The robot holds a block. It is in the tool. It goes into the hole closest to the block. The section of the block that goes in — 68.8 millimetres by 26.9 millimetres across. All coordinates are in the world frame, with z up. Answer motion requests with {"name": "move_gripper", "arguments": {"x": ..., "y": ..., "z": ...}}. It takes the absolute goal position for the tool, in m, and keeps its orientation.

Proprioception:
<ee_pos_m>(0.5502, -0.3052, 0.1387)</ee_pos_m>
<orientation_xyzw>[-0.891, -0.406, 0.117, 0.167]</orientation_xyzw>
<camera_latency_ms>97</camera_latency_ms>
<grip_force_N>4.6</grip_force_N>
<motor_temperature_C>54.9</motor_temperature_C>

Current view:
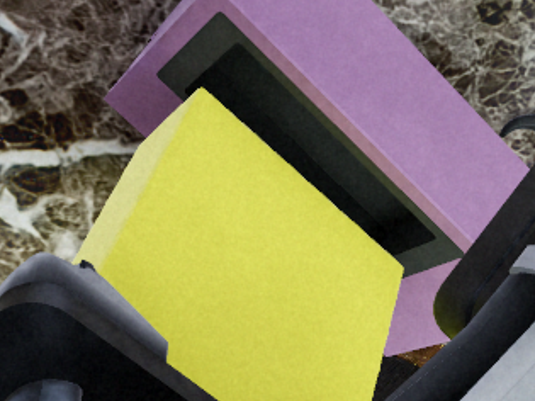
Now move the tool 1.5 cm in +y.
{"name": "move_gripper", "arguments": {"x": 0.5502, "y": -0.2902, "z": 0.1387}}
